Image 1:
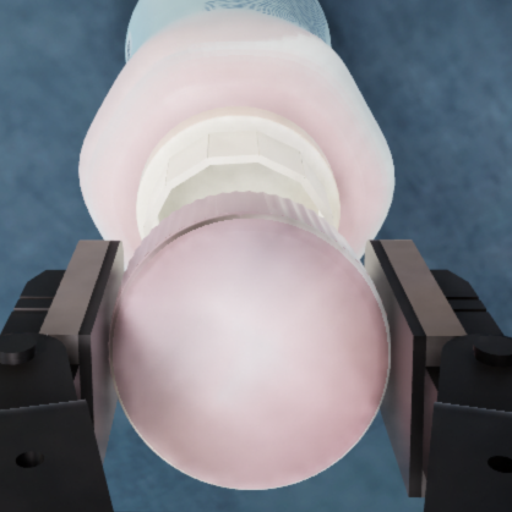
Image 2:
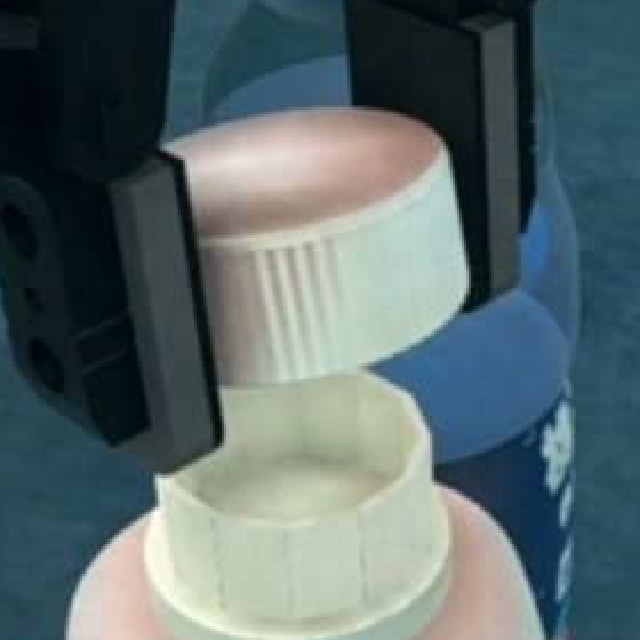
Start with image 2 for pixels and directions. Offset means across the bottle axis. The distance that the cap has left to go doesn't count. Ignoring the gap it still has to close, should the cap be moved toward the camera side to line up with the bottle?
No

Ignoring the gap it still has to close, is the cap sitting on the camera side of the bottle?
Yes

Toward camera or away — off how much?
2.0 mm toward the camera.

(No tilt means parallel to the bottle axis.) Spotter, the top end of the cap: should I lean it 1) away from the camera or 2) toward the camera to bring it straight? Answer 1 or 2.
2

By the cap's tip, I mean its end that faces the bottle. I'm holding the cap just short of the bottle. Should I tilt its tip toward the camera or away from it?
Away from the camera.

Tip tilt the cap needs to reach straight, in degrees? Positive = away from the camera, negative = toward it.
+10°

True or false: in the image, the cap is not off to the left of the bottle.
True

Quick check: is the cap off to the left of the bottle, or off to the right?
It's off to the right.

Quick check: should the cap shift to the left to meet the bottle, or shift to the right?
It should shift to the left.

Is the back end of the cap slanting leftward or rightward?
It slants leftward.

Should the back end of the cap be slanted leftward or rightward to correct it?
It should be slanted rightward.

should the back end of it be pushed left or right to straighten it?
right
